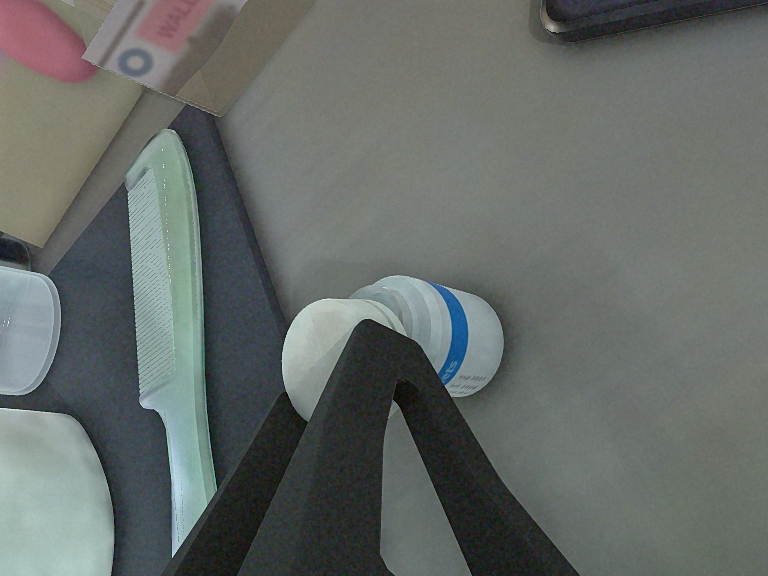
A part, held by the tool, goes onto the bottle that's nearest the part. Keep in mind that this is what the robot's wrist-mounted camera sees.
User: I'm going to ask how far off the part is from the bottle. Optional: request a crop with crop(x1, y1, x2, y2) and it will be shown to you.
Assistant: crop(180, 220, 460, 500)
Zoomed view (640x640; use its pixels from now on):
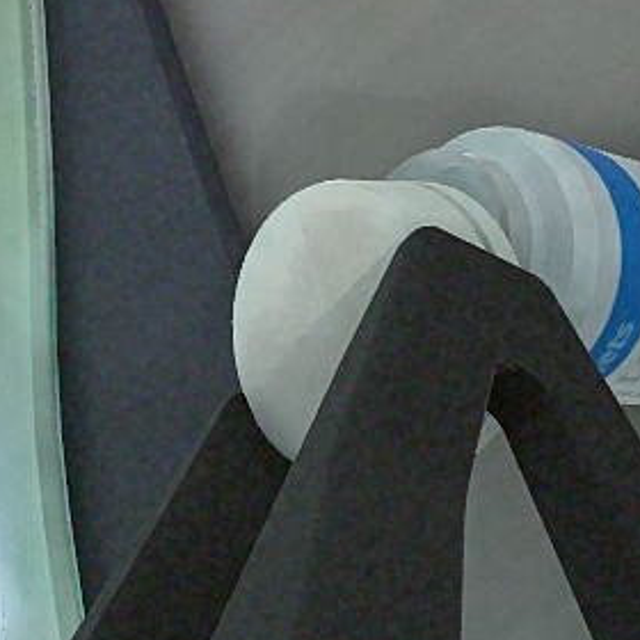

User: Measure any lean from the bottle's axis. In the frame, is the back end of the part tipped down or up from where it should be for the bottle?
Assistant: down

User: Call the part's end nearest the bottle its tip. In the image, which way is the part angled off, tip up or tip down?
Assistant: Tip up

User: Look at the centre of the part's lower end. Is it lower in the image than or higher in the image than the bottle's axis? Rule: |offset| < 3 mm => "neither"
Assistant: Lower

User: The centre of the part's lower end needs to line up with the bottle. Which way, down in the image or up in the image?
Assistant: Up

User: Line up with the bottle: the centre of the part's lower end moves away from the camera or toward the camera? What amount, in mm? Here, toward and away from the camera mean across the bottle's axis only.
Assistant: Away, 8 mm

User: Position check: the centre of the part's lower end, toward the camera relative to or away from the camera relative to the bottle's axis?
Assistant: Toward

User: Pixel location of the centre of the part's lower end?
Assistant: (417, 325)

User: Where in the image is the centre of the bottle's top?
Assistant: (430, 248)

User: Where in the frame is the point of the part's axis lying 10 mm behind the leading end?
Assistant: (343, 327)

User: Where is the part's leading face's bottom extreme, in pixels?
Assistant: (405, 468)

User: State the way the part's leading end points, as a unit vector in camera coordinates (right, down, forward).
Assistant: [0.65, 0.06, 0.76]

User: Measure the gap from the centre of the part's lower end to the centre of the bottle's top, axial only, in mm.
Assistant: 9 mm

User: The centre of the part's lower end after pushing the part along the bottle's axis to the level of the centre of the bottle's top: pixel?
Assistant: (479, 332)
